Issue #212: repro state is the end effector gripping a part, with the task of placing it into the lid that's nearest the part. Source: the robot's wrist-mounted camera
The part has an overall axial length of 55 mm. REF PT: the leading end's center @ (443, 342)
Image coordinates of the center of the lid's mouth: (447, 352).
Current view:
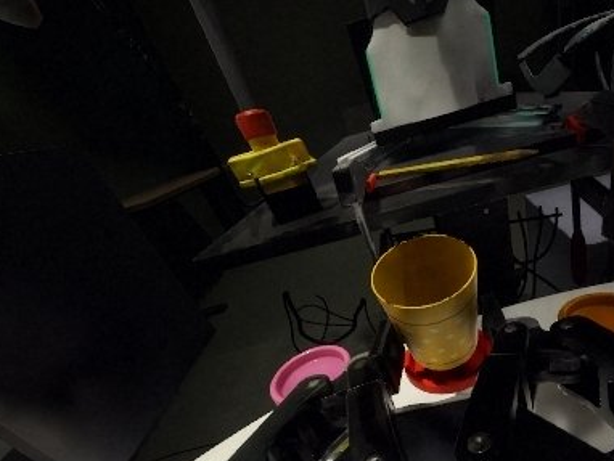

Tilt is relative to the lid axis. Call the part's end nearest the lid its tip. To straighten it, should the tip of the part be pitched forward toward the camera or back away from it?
The tip should be pitched forward toward the camera.

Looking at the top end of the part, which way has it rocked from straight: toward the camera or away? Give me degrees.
Toward the camera, 15°

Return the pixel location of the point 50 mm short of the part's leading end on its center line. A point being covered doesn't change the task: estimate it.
(425, 276)

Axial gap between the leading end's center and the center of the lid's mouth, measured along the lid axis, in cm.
0.66 cm

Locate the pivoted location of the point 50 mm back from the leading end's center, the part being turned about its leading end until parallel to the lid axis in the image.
(421, 261)

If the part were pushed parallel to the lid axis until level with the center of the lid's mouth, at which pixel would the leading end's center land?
(446, 351)
